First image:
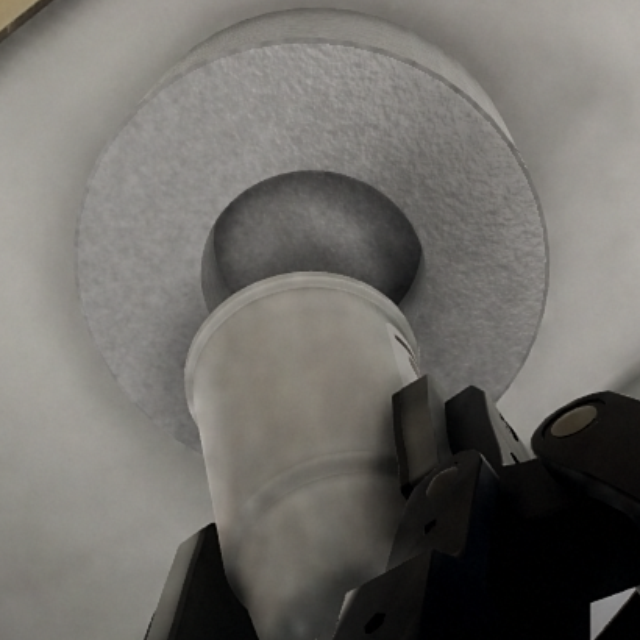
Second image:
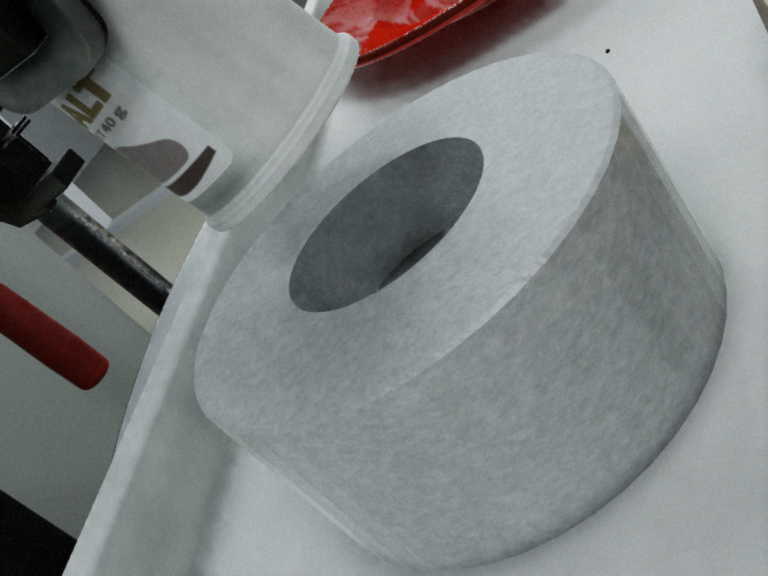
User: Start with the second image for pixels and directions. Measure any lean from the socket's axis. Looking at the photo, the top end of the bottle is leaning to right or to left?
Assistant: left
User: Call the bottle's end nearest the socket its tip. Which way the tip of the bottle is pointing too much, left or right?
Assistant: It points too much to the right.
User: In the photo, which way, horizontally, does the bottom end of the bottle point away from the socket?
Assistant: Right
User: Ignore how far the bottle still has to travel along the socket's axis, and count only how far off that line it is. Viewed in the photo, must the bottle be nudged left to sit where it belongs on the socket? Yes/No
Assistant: No
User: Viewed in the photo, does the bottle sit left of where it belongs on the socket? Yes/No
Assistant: Yes
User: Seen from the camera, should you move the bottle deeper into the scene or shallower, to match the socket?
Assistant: Shallower
